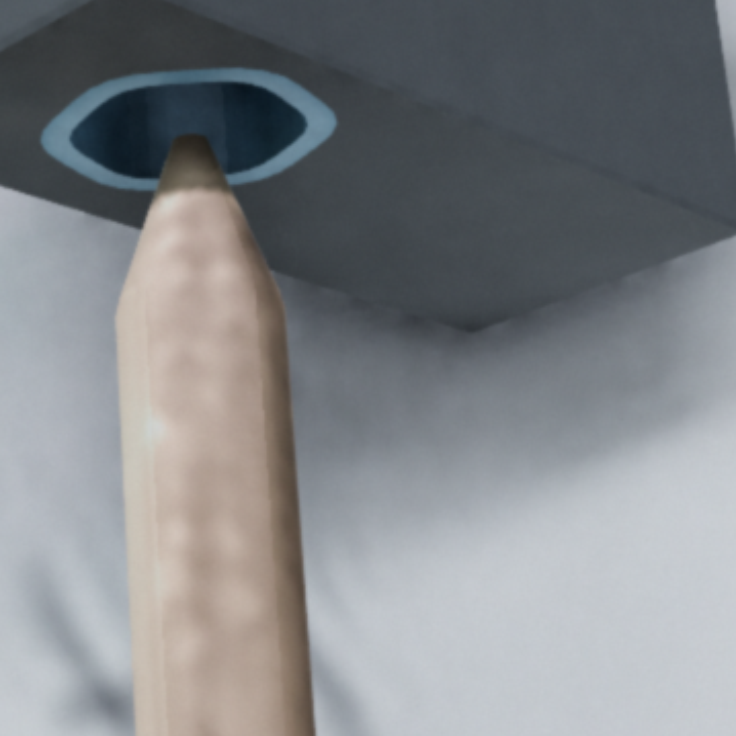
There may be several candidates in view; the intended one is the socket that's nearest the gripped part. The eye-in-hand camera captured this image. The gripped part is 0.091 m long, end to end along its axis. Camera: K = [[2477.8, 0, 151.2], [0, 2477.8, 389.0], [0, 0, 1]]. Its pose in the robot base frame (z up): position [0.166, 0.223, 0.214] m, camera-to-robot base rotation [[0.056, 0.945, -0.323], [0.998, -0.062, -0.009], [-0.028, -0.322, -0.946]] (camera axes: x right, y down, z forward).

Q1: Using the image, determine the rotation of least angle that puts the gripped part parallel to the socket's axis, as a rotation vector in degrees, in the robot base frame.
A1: [0, 0, 0]

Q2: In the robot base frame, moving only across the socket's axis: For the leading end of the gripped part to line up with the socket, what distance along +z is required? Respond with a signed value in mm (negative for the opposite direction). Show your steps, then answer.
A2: Move right ≈ -0.1 mm, along [0.00, 1.00, 0.01]
Move farther from the camera ≈ 2.8 mm, along [0.00, 0.01, -1.00]
z: -0.1 × 0.01 + 2.8 × -1.0 = -2.8 mm
Answer: -2.8

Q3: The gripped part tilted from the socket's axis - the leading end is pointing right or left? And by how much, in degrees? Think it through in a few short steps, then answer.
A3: Leading end at (190, 141)
30 mm back along its center line: (214, 542)
If it were straight, that would be at (217, 542)
The difference has a component of 2.9 px left
At about 14.65 px/mm, that's 2.9 / 14.65 = 0.2 mm
Its rear end leans asin(0.2 / 30) = 0° that way
Answer: 0°

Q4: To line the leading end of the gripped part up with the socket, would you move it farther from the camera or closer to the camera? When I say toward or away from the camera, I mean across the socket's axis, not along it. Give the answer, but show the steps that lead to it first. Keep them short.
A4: Leading end at (190, 141), socket at (188, 132)
Gap along the axis ≈ 2.0 mm
Pushed straight in, it lands at (188, 116)
Its miss has a component of 16.4 px closer to the camera
Scale that way ≈ 5.79 px/mm
Offset = 16.4 / 5.79 = 2.8 mm
Answer: Farther

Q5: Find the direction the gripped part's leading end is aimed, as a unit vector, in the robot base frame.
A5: [-1.00, 0.01, 0.00]

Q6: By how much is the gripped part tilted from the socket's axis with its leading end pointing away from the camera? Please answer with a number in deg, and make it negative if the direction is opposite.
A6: 0

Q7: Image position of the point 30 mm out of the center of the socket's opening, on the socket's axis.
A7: (214, 525)

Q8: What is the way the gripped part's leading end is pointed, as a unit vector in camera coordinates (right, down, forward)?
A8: [-0.05, -0.95, 0.32]

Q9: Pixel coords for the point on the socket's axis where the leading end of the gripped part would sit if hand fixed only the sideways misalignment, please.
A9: (190, 157)
